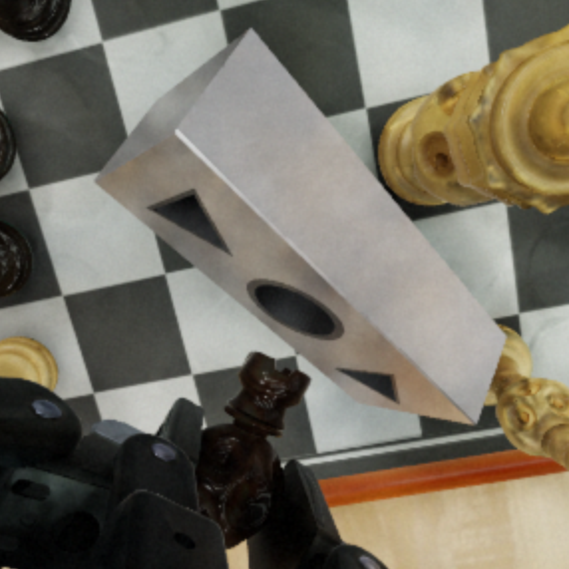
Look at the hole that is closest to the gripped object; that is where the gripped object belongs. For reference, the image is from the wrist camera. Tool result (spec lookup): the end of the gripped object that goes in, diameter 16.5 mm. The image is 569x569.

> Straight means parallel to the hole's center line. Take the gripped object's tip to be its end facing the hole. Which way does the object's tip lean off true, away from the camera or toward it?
Toward

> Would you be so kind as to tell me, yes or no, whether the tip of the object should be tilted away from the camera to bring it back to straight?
Yes

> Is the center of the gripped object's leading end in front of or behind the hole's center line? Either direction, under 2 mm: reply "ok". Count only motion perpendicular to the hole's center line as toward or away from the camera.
ok

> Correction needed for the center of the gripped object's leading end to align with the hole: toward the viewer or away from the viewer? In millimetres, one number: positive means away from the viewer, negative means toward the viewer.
+1.0

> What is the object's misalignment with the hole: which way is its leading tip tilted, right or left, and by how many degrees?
Left, 3 degrees

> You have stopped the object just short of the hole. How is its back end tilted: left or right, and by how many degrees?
Right, 3°

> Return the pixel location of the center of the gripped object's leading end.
(281, 363)

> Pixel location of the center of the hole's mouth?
(294, 311)

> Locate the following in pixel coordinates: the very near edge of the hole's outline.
(301, 295)

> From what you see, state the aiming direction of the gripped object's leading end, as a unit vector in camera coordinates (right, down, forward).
[0.42, -0.89, 0.18]

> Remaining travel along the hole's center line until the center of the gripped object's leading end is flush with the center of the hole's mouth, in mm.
13.8 mm

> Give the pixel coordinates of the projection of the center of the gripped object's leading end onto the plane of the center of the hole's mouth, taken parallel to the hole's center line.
(305, 315)
